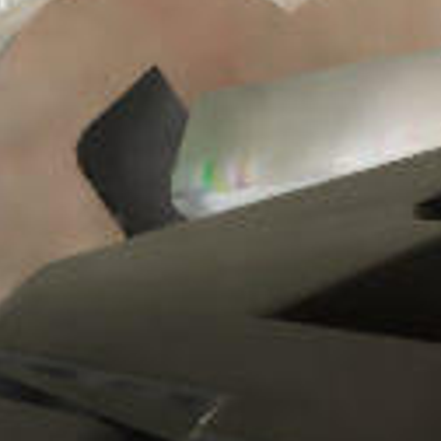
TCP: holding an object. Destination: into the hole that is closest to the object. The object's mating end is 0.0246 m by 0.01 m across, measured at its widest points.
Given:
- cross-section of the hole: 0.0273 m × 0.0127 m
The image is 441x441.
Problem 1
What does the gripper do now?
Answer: Swing the object's tail end 7° to the near side, pivoting on its leading end. Roll it 28° clockwise, as seen from its tail end. Then guide it straight in.
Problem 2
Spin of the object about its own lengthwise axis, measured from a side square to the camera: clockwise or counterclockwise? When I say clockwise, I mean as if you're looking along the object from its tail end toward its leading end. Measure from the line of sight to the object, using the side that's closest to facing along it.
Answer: Clockwise
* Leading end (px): (272, 206)
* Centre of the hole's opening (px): (189, 219)
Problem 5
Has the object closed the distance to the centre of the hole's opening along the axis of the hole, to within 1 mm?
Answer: No
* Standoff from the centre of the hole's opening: 12 mm
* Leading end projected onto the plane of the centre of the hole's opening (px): (193, 220)
